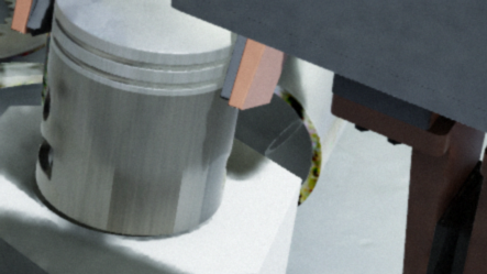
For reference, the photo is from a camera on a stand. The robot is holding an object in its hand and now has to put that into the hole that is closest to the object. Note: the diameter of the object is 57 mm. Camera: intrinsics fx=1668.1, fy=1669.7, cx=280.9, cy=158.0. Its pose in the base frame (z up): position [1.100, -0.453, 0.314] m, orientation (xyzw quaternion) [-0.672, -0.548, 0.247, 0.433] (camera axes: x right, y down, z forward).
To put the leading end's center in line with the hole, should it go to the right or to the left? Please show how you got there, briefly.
Leading end at (130, 182), hole at (126, 183)
Gap along the axis ≈ 2.3 mm
Pushed straight in, it lands at (129, 189)
Its miss has a component of 3.8 px to the right
Scale that way ≈ 3.29 px/mm
Offset = 3.8 / 3.29 = 1.2 mm
Final answer: left
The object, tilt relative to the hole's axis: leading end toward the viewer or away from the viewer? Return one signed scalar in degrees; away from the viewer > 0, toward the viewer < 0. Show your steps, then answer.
Leading end at (130, 182)
50 mm back along its center line: (151, 36)
If it were straight, that would be at (147, 36)
The difference has a component of 0.3 px toward the viewer
At about 1.56 px/mm, that's 0.3 / 1.56 = 0.2 mm
Its back end leans asin(0.2 / 50) = 0° that way
Final answer: 0
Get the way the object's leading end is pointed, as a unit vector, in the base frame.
[-0.01, -0.02, -1.00]
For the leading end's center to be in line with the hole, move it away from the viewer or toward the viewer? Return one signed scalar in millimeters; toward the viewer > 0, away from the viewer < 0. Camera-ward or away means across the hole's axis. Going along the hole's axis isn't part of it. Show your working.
Leading end at (130, 182), hole at (126, 183)
Gap along the axis ≈ 2.3 mm
Pushed straight in, it lands at (129, 189)
Its miss has a component of 5.5 px toward the viewer
Scale that way ≈ 1.73 px/mm
Offset = 5.5 / 1.73 = 3.2 mm
Final answer: -3.2
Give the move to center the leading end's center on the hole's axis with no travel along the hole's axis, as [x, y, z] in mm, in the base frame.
[-3.4, -0.3, 0.0]
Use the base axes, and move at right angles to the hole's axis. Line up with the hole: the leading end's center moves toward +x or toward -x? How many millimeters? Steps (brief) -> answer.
Move to the right ≈ -1.1 mm, along [0.26, 0.96, 0.00]
Move away from the viewer ≈ 3.2 mm, along [-0.96, 0.26, 0.00]
x: -1.1 × 0.26 + 3.2 × -0.96 = -3.4 mm
Final answer: 3.4 mm -x
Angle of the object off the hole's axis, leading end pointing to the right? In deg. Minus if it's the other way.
-1
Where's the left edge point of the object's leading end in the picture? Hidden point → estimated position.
(36, 170)
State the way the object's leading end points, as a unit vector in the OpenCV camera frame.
[-0.17, 0.85, 0.50]
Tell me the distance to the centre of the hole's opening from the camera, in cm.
51.2 cm
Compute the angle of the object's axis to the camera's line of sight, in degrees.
58
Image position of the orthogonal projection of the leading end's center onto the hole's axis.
(127, 176)
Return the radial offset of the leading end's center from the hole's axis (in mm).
3.4
